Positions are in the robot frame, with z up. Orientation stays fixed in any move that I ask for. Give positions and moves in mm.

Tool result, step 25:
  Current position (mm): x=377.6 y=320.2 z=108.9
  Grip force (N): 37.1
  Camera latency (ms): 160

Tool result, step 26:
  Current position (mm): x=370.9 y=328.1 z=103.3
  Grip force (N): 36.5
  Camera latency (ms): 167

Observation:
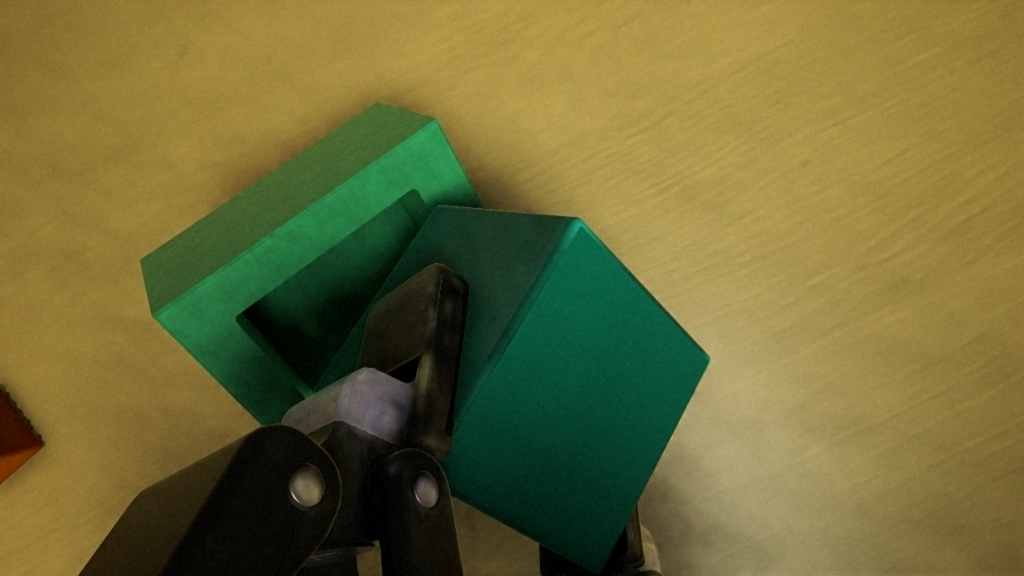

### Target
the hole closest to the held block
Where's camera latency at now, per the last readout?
167 ms

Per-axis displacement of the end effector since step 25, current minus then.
x=-6.7 y=7.9 z=-5.6

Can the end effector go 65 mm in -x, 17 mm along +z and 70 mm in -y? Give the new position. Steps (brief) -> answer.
Now at x=370.9 y=328.1 z=103.3
Move by x=-65.0 y=-70.0 z=17.0
x: 370.9 - 65.0 = 305.9
y: 328.1 - 70.0 = 258.1
z: 103.3 + 17.0 = 120.3
=> x=305.9 y=258.1 z=120.3
